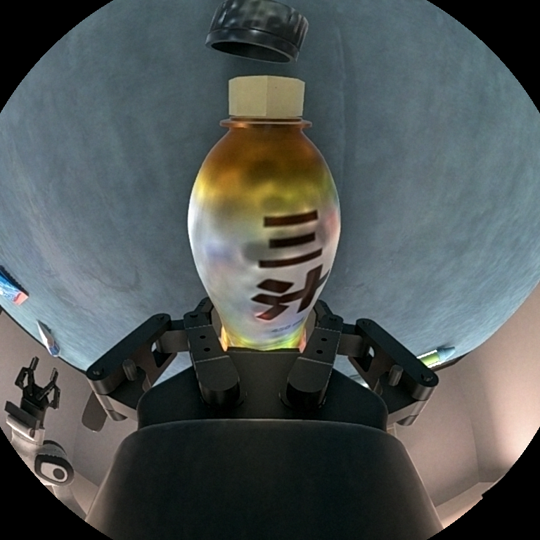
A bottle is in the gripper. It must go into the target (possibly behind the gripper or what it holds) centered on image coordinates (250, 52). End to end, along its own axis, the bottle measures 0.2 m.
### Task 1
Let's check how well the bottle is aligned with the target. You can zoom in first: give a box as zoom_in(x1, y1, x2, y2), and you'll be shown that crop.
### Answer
zoom_in(140, 0, 430, 290)
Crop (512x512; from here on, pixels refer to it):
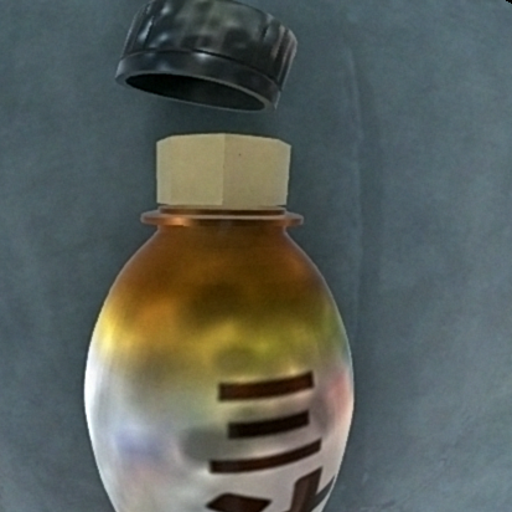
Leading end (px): x=224, y=140
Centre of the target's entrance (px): x=195, y=92
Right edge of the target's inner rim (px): x=265, y=108
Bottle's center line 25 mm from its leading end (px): x=221, y=256
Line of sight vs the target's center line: 78°
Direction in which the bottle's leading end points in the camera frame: [0.03, -0.71, -0.70]
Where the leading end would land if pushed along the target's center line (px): x=236, y=100
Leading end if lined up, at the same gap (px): x=183, y=132
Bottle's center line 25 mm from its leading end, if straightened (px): x=192, y=253
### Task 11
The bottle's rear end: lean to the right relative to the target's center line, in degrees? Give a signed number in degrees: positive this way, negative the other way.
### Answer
13
